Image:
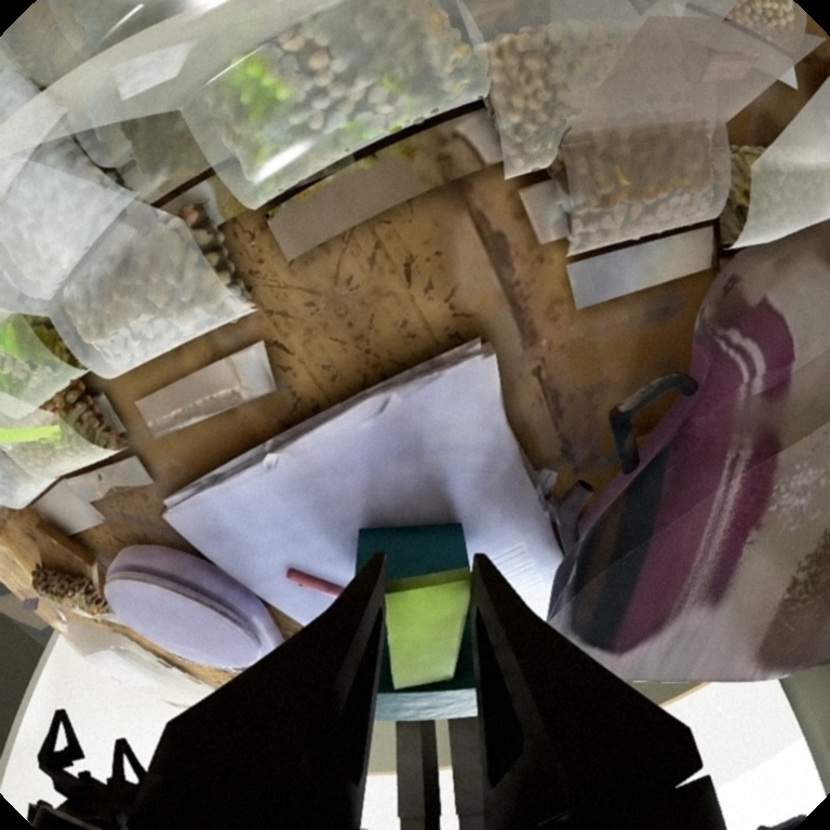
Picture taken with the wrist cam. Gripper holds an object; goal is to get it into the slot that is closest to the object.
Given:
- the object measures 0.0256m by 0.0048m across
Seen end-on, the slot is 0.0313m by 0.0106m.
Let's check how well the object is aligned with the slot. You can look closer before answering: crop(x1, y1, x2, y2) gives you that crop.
crop(310, 510, 520, 720)
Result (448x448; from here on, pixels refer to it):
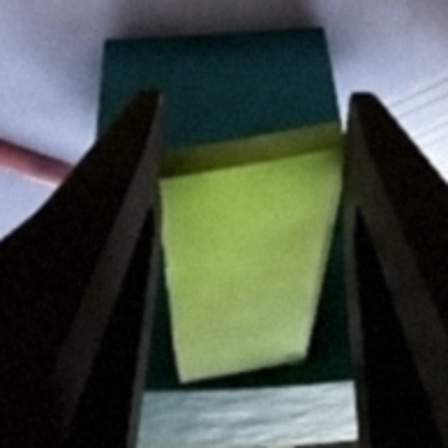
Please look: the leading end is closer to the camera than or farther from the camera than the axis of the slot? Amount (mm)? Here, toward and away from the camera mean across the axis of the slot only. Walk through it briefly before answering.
Leading end at (240, 361), slot at (251, 344)
Gap along the axis ≈ 0.8 mm
Pushed straight in, it lands at (240, 362)
Its miss has a component of 18.4 px closer to the camera
Scale that way ≈ 4.27 px/mm
Offset = 18.4 / 4.27 = 4.3 mm
Answer: Closer, 4.3 mm
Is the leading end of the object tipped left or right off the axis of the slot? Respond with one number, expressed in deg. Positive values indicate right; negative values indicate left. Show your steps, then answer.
Leading end at (240, 361)
50 mm back along its center line: (247, 246)
If it were straight, that would be at (242, 250)
The difference has a component of 4.0 px right
At about 6.51 px/mm, that's 4.0 / 6.51 = 0.6 mm
Its rear end leans asin(0.6 / 50) = 1° that way, so its leading end points left
Answer: -1
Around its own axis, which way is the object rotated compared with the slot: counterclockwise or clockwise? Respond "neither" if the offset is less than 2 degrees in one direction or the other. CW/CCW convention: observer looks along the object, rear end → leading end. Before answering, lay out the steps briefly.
Across its leading end, its midline runs from (178, 372) to (302, 348)
Matched to the slot, that would run from (177, 363) to (304, 357)
So it's rolled about 10° counterclockwise
Answer: Counterclockwise
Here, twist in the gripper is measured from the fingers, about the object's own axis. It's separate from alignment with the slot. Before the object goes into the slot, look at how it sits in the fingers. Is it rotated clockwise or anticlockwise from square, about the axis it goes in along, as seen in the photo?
It's rotated anticlockwise from square.
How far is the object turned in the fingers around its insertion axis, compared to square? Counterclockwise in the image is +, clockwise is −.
14°
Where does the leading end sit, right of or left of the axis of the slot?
Left
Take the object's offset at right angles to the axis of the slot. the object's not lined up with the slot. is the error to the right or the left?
to the left
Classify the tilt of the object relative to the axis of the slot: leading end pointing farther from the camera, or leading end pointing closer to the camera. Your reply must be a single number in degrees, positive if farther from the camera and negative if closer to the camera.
-1
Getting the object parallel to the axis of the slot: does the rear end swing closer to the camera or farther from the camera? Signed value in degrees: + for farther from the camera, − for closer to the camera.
-1
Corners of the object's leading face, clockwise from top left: (175, 362), (299, 338), (305, 358), (180, 382)
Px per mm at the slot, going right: 4.9
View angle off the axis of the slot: 22 degrees
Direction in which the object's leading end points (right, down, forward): [0.00, 0.87, 0.49]
